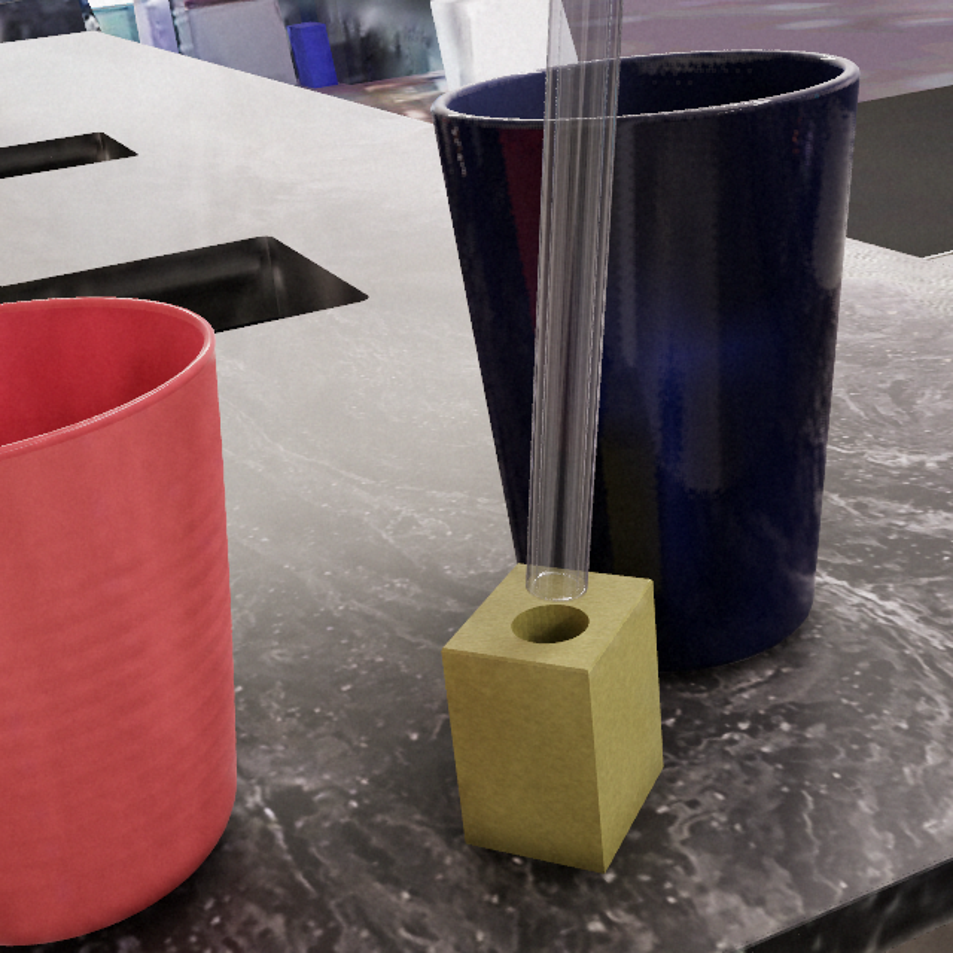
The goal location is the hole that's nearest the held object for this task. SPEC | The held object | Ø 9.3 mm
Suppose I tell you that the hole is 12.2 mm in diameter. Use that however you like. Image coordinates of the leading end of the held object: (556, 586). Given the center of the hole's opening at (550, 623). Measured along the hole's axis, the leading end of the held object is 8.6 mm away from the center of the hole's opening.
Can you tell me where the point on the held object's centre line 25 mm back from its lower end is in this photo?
(564, 435)

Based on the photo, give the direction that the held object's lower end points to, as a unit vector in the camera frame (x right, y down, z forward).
[-0.02, 0.90, 0.44]

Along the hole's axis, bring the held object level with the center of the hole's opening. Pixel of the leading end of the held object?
(560, 636)

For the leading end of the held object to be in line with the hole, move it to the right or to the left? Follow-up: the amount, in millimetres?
Left, 1 mm

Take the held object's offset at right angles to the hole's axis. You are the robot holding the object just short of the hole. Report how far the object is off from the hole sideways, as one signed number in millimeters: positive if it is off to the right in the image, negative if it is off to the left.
+1 mm

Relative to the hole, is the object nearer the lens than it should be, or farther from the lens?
Nearer

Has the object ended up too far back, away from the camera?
No

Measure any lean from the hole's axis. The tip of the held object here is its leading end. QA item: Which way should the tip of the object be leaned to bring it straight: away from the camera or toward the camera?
The tip should be leaned 3° toward the camera.
